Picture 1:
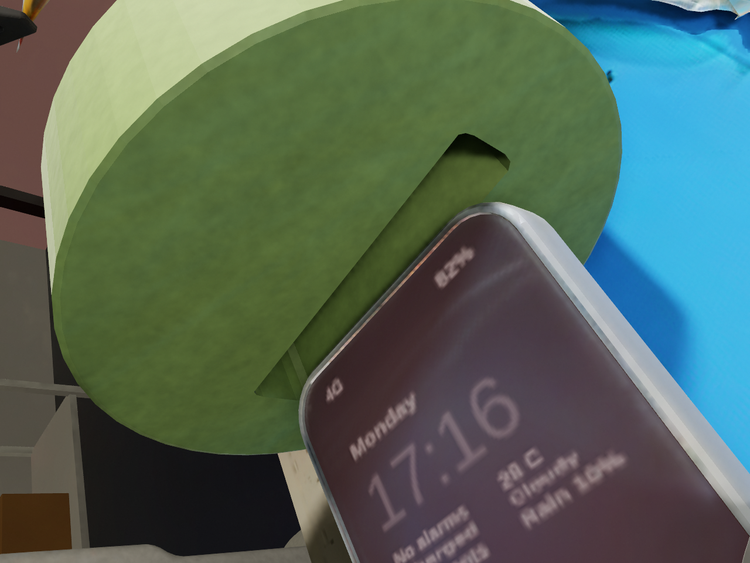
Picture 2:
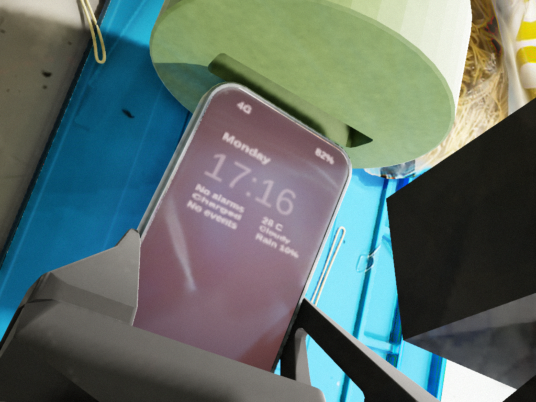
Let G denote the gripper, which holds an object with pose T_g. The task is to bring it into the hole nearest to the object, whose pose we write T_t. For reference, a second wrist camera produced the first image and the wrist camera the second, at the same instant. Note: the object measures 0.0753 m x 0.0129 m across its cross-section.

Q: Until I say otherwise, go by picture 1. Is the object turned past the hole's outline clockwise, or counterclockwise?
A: counterclockwise

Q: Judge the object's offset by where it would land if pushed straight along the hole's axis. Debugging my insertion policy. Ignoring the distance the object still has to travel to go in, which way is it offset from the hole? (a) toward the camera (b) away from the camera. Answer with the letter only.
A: b

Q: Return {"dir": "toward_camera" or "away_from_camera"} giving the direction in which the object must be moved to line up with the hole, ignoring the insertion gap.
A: {"dir": "toward_camera"}

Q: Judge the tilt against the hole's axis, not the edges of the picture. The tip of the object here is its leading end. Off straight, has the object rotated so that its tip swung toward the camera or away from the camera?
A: Toward the camera

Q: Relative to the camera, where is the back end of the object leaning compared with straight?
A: Away from the camera

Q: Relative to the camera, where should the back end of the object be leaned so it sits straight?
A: Toward the camera

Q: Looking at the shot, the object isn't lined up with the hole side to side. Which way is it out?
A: Right

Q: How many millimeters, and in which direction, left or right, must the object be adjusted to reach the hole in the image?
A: 2 mm, left
